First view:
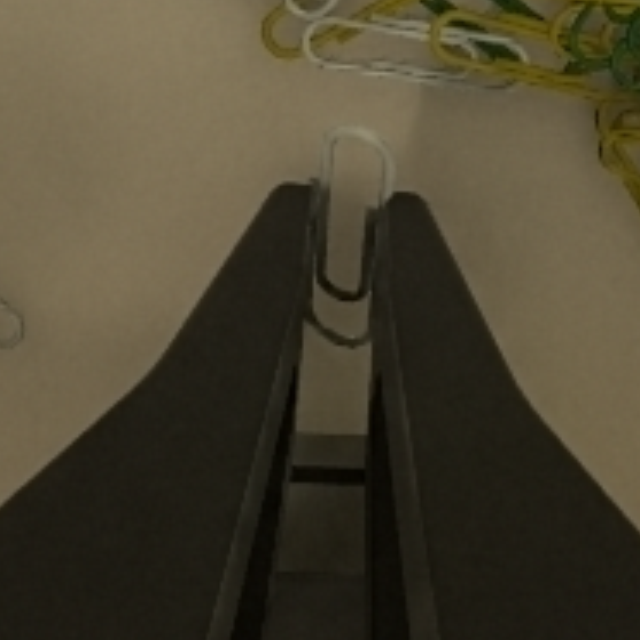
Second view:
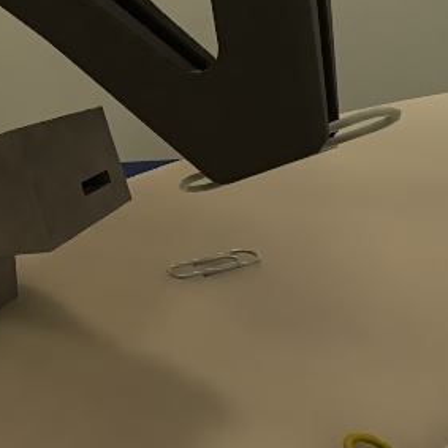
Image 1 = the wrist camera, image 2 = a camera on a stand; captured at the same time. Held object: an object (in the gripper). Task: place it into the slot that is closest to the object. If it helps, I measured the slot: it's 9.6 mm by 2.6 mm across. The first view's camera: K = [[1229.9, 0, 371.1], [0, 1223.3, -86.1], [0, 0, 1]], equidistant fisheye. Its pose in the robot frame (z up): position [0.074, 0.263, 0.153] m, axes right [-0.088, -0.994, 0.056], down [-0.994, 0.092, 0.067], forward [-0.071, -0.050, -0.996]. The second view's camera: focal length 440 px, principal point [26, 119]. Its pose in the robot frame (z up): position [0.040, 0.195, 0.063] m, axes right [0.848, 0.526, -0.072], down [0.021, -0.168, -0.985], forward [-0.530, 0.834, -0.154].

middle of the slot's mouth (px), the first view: [320, 475]
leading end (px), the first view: [337, 343]
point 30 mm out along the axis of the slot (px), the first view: [336, 253]
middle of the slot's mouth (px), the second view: [96, 182]
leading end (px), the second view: [182, 190]
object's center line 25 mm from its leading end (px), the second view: [361, 126]
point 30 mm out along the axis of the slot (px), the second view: [271, 147]
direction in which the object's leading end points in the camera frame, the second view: [-0.65, 0.41, 0.64]
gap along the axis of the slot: 15.8 mm
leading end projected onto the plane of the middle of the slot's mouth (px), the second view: [100, 202]
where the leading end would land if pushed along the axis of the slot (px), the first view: [328, 451]
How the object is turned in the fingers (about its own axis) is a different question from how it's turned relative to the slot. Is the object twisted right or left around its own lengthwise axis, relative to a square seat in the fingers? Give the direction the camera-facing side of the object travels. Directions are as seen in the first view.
left
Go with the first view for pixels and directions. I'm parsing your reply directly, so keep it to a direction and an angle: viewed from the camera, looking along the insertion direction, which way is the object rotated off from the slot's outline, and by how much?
clockwise 25°
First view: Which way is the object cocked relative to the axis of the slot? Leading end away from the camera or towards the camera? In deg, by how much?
away, 10°
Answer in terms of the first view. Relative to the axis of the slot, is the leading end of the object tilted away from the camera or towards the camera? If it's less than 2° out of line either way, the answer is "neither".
away
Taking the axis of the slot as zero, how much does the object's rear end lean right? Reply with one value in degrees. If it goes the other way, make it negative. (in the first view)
0
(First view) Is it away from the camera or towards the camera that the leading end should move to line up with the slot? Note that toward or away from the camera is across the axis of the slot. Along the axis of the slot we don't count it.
towards
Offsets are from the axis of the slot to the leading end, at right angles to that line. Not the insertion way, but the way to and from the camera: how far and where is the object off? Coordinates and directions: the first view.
3.7 mm too far from the camera
